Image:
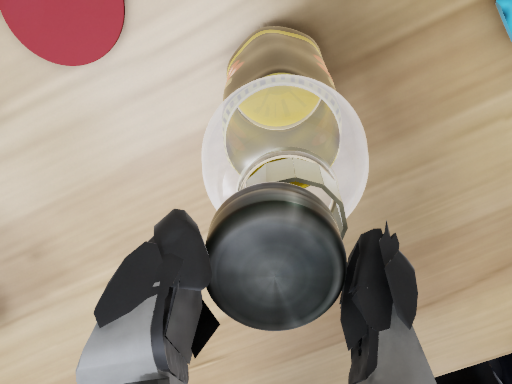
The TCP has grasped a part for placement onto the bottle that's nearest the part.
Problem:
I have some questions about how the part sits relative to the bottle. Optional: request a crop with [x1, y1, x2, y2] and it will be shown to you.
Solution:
[130, 104, 410, 384]
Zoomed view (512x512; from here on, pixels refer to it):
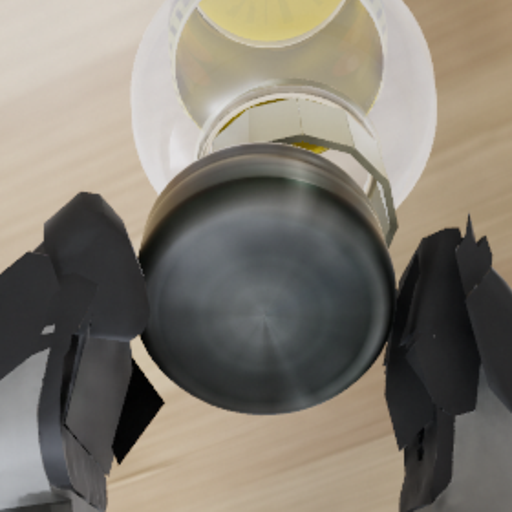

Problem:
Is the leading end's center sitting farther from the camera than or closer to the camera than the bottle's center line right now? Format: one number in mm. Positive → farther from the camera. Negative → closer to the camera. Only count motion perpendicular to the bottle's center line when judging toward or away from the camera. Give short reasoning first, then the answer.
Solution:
Leading end at (262, 253), bottle at (297, 224)
Gap along the axis ≈ 6.0 mm
Pushed straight on, it lands at (261, 235)
Its miss has a component of 8.2 px farther from the camera
Scale that way ≈ 4.77 px/mm
Offset = 8.2 / 4.77 = 1.7 mm
Answer: +1.7

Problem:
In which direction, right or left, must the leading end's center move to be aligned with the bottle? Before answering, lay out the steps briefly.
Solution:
Leading end at (262, 253), bottle at (297, 224)
Gap along the axis ≈ 6.0 mm
Pushed straight on, it lands at (261, 235)
Its miss has a component of 36.1 px left
Scale that way ≈ 5.61 px/mm
Offset = 36.1 / 5.61 = 6.4 mm
Answer: Right

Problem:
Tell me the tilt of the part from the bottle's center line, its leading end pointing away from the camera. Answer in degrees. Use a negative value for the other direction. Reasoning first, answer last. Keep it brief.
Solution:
Leading end at (262, 253)
10 mm back along its center line: (263, 282)
If it were straight, that would be at (263, 288)
The difference has a component of 5.3 px closer to the camera
At about 5.08 px/mm, that's 5.3 / 5.08 = 1.0 mm
Its tail end leans asin(1.0 / 10) = 6° that way, so its leading end points farther from the camera
Answer: +6

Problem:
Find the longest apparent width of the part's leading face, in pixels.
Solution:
241 px

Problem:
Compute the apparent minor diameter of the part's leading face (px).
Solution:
214 px

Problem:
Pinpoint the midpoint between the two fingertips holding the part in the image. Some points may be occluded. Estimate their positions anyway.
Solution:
(268, 229)

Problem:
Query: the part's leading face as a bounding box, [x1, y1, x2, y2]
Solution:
[142, 140, 383, 355]

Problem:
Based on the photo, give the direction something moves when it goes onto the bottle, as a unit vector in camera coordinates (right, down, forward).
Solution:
[0.02, -0.46, 0.89]
